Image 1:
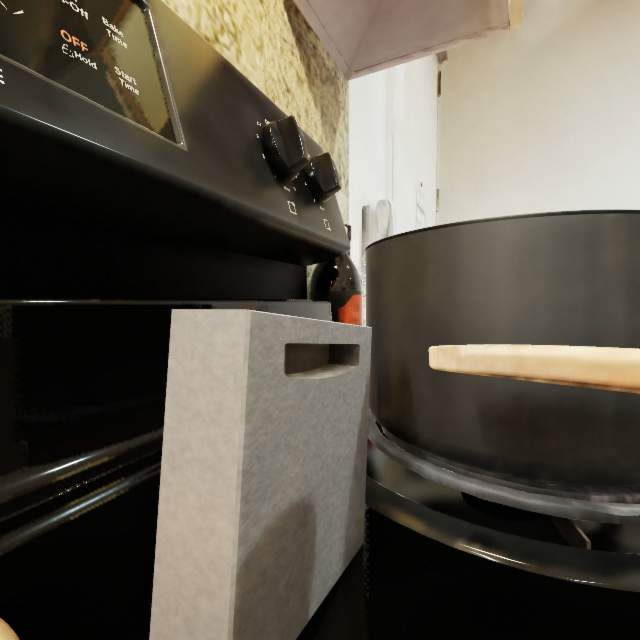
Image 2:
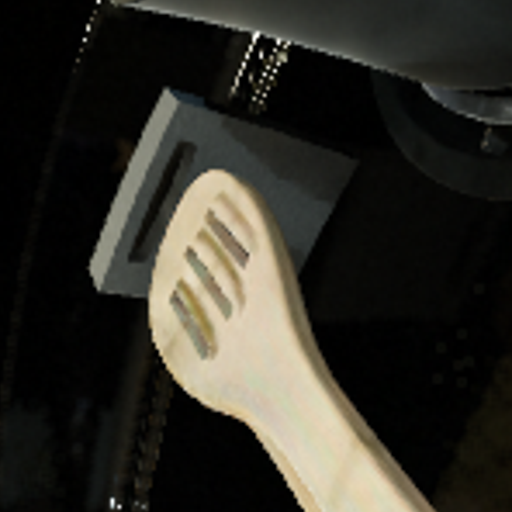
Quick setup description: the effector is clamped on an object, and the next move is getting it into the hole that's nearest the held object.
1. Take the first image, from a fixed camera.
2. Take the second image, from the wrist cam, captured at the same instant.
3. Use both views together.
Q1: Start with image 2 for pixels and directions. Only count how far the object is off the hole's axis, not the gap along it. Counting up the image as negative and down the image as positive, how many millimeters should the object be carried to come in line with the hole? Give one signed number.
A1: +3.4 mm
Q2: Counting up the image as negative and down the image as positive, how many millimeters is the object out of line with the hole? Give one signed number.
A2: -3.4 mm
